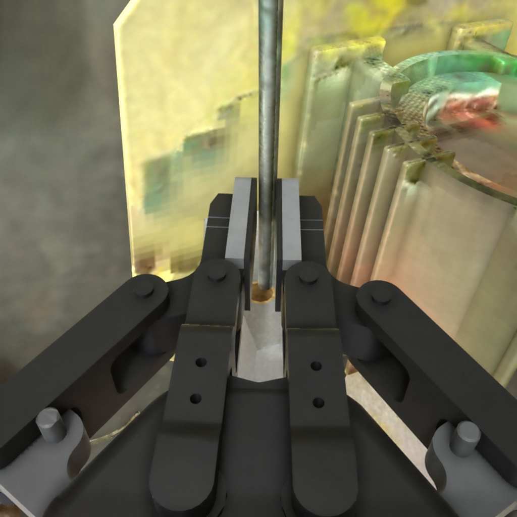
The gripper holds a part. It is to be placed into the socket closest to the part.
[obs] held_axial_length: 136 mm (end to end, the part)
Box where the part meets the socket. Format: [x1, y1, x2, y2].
[200, 210, 310, 320]
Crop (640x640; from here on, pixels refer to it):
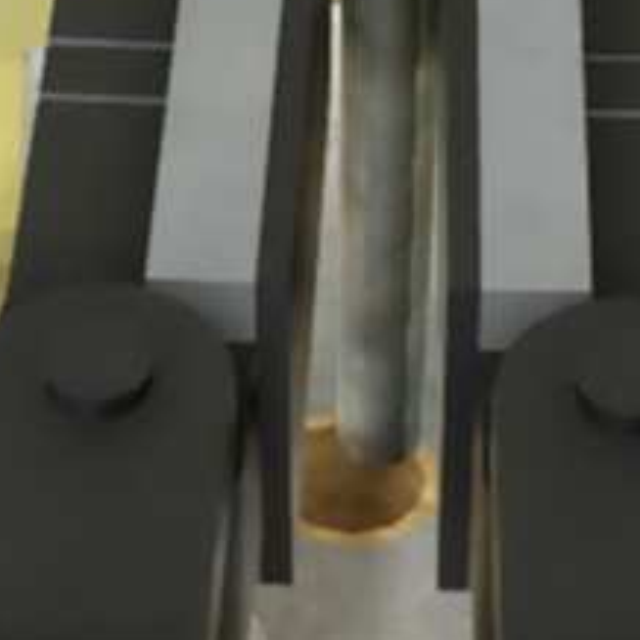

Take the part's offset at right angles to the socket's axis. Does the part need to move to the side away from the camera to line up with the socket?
No

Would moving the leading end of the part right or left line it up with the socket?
Left

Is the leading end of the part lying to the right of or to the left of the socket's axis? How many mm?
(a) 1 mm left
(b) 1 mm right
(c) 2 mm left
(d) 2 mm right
d

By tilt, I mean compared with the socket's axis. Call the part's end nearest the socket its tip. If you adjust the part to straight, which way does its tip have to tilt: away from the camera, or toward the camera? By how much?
Toward the camera, 14 degrees

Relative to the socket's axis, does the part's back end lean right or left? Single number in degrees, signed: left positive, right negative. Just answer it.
+3

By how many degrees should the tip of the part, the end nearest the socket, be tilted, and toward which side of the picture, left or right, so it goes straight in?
3° to the left
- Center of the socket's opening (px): (348, 477)
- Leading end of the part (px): (381, 430)
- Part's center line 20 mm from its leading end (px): (384, 259)
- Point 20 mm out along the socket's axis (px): (372, 256)
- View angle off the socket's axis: 45 degrees
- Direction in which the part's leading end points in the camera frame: [0.00, 0.57, 0.82]
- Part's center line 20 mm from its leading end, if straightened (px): (407, 205)
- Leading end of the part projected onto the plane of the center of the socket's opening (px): (377, 462)
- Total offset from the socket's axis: 3 mm
